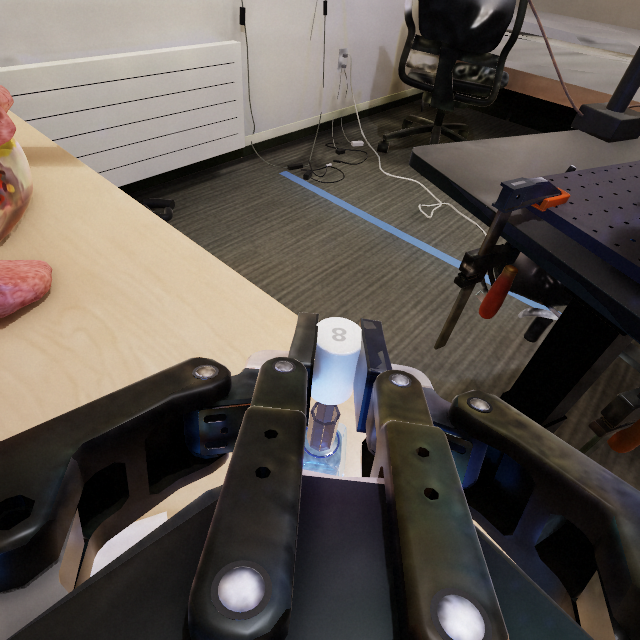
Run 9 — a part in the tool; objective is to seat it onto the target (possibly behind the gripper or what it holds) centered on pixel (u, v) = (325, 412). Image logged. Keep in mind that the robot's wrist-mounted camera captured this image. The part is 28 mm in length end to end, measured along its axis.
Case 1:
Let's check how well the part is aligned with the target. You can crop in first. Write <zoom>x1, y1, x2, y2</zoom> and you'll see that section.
<zoom>240, 300, 440, 500</zoom>
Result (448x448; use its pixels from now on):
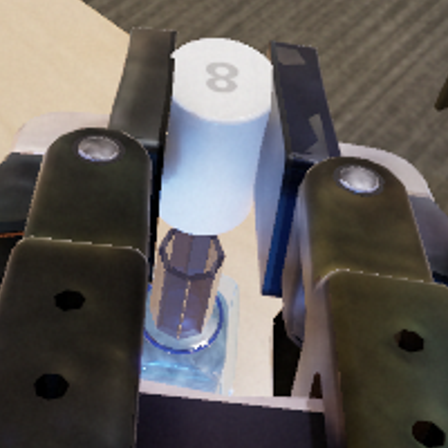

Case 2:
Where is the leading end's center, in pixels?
(200, 190)

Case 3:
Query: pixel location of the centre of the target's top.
(191, 251)

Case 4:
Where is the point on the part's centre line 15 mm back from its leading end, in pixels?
(211, 132)

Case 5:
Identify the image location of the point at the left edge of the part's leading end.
(148, 180)

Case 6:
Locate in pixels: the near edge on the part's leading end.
(192, 235)

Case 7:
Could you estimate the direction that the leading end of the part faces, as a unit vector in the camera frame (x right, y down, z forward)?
[-0.10, 0.71, 0.70]

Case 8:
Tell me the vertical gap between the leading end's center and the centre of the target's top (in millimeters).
33.4

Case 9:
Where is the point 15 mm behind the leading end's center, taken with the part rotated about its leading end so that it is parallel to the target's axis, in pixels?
(211, 133)

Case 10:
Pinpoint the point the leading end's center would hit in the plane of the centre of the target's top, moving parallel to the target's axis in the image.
(182, 292)

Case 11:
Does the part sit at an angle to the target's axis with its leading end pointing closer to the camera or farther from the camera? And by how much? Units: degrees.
1° closer

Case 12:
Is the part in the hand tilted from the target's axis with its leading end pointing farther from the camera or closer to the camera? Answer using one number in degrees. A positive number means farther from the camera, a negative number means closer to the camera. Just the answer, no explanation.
-1

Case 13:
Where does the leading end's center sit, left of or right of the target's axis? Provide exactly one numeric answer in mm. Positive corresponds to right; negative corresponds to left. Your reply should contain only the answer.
-0.4

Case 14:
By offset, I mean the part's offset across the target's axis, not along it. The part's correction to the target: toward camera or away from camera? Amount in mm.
Away from camera, 9.3 mm.

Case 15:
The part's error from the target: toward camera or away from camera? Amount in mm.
Toward camera, 9.3 mm.

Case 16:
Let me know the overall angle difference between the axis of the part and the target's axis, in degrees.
1
